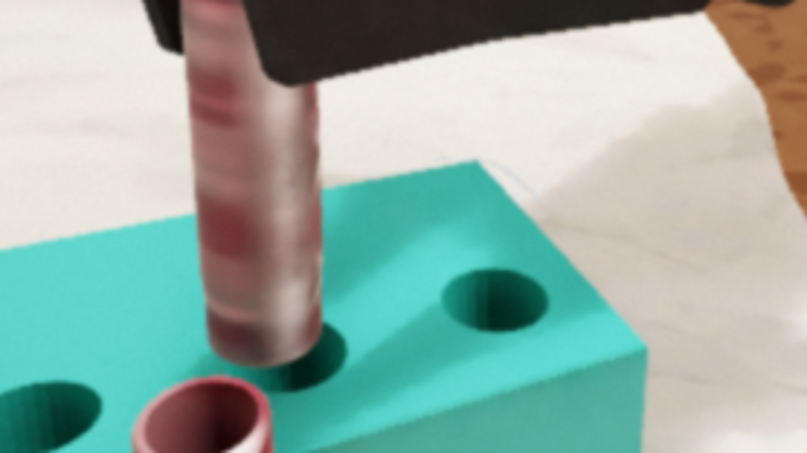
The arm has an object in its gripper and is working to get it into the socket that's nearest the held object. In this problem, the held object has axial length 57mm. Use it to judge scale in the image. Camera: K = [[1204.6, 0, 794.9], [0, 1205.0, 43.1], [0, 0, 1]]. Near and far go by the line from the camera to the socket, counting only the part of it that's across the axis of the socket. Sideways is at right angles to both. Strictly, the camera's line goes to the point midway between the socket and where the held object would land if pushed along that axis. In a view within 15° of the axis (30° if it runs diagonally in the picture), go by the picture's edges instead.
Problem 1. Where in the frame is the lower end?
(265,334)
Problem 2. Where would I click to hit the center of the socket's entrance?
(287,353)
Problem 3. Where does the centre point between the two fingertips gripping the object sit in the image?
(205,21)
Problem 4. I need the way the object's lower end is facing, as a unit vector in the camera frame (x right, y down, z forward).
[-0.12, 0.92, 0.36]
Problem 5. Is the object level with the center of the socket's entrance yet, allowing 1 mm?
no
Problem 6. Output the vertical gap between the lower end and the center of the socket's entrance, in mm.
4
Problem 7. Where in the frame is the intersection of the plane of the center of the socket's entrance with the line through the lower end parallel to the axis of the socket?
(267,360)
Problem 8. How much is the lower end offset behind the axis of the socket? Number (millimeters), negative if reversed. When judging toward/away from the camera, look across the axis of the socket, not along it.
-1
